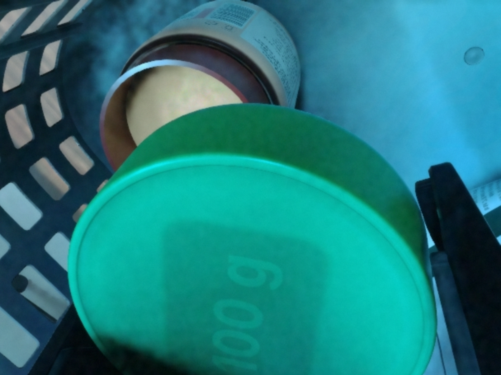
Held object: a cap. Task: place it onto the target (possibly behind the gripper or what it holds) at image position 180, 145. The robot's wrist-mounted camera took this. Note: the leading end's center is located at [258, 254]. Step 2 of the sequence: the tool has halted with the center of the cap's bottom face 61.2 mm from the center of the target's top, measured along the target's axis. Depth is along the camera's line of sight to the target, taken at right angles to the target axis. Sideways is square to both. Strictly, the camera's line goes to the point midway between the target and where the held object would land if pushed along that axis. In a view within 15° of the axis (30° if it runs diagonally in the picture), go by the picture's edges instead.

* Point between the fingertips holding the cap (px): [251, 239]
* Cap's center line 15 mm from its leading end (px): [243, 303]
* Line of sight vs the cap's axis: 39.0 degrees
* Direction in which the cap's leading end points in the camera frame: [0.22, -0.50, 0.83]
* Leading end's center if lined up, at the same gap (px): [100, 260]
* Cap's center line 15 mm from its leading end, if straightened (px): [244, 305]
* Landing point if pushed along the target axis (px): [292, 133]
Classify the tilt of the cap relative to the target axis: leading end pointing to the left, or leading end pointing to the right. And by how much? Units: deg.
Right, 1.4 degrees
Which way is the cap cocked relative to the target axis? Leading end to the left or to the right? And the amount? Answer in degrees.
Right, 1.4 degrees
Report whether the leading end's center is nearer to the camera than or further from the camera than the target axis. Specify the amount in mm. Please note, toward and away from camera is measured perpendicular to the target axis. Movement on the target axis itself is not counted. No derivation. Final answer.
Nearer, 23.0 mm
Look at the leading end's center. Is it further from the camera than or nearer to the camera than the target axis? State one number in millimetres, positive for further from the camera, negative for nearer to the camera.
-23.0
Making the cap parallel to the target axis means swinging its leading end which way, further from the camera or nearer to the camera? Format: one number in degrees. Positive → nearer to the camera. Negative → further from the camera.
1.5
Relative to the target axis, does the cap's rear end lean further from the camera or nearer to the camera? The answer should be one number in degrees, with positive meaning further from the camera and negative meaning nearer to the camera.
-1.5
